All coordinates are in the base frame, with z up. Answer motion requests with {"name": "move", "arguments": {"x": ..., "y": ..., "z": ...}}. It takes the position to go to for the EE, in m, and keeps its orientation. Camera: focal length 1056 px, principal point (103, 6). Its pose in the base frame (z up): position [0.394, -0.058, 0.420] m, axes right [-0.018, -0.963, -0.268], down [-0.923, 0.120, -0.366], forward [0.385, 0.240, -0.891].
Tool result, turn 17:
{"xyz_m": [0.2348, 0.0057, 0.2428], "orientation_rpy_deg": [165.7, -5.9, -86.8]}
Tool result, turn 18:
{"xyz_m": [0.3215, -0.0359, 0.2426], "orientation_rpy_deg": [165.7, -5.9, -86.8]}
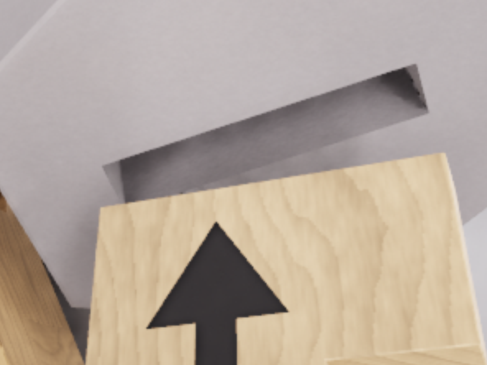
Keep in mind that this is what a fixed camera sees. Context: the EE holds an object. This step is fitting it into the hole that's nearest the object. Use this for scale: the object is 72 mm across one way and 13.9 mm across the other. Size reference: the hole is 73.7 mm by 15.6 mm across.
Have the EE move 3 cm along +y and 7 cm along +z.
{"name": "move", "arguments": {"x": 0.3215, "y": -0.0059, "z": 0.3126}}
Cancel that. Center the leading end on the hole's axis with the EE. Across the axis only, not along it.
{"name": "move", "arguments": {"x": 0.3196, "y": -0.0381, "z": 0.2386}}
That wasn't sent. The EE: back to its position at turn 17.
{"name": "move", "arguments": {"x": 0.2348, "y": 0.0057, "z": 0.2428}}
